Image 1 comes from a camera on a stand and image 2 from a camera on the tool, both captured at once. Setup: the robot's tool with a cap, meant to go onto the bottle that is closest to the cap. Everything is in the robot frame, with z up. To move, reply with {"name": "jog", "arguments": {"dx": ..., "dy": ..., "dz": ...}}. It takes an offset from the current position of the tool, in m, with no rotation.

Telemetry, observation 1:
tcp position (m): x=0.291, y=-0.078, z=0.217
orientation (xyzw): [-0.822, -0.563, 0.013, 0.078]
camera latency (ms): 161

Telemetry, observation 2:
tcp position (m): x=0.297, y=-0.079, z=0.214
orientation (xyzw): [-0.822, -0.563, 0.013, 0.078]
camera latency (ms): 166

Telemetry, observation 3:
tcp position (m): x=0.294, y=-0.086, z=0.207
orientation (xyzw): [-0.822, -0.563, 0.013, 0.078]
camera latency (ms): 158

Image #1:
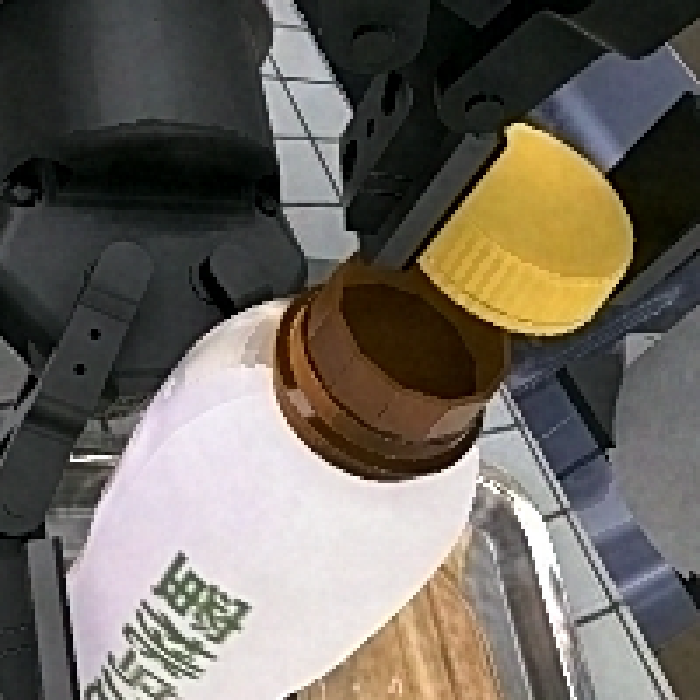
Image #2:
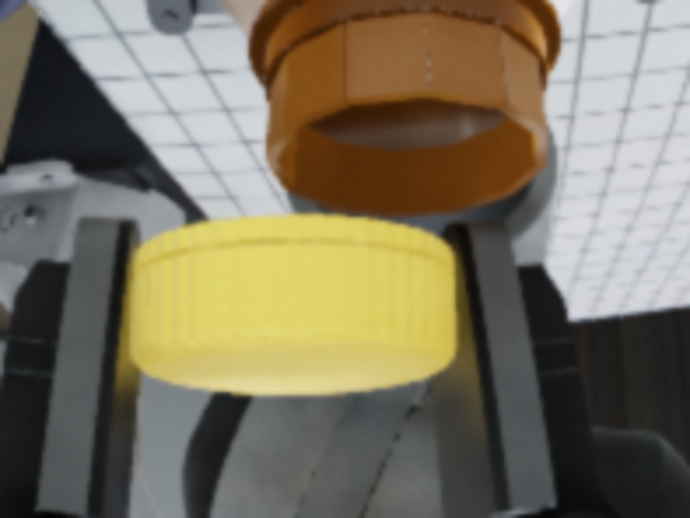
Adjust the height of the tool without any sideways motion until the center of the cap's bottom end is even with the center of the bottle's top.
{"name": "jog", "arguments": {"dx": 0.000, "dy": 0.000, "dz": -0.010}}

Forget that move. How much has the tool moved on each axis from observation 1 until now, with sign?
x=0.003, y=-0.008, z=-0.010

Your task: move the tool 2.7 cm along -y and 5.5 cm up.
{"name": "jog", "arguments": {"dx": 0.000, "dy": -0.027, "dz": 0.055}}

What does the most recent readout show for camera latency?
158 ms
